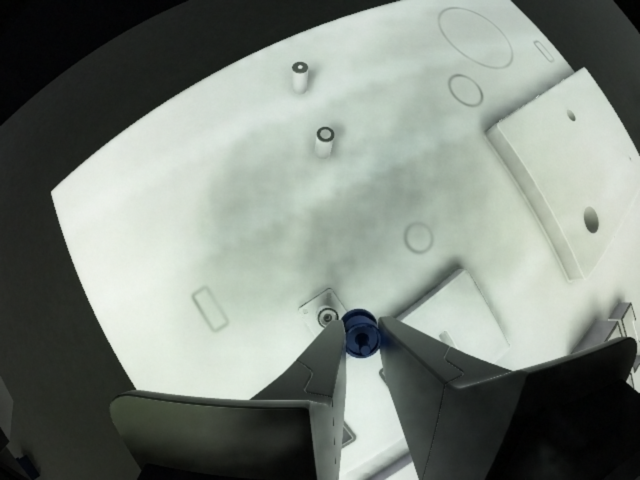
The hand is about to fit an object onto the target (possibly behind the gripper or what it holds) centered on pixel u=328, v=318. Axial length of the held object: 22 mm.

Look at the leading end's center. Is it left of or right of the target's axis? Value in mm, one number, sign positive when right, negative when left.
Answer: 10.7
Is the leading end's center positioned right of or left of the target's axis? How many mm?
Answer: 10.7 mm right
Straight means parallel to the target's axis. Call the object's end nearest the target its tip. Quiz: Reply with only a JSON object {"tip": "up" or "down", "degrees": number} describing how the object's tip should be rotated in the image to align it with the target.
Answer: {"tip": "down", "degrees": 13}
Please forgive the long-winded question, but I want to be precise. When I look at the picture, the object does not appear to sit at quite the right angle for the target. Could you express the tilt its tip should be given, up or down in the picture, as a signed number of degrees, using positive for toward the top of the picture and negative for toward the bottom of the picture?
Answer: -13°
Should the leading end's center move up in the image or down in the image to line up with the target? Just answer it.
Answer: up
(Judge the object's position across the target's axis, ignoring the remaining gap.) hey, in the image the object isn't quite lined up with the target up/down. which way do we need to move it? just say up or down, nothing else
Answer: up
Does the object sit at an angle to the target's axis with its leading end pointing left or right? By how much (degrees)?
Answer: 4 deg right
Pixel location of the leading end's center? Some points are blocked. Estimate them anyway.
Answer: (357, 326)
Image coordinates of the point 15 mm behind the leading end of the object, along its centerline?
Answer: (362, 341)
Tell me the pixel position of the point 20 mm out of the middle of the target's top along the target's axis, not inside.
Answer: (333, 324)
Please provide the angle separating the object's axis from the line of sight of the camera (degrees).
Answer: 22
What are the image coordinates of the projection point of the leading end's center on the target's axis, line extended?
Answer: (329, 319)
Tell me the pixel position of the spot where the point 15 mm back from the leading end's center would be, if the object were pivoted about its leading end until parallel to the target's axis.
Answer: (366, 331)
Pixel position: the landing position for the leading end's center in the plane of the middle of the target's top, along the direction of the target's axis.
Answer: (355, 324)
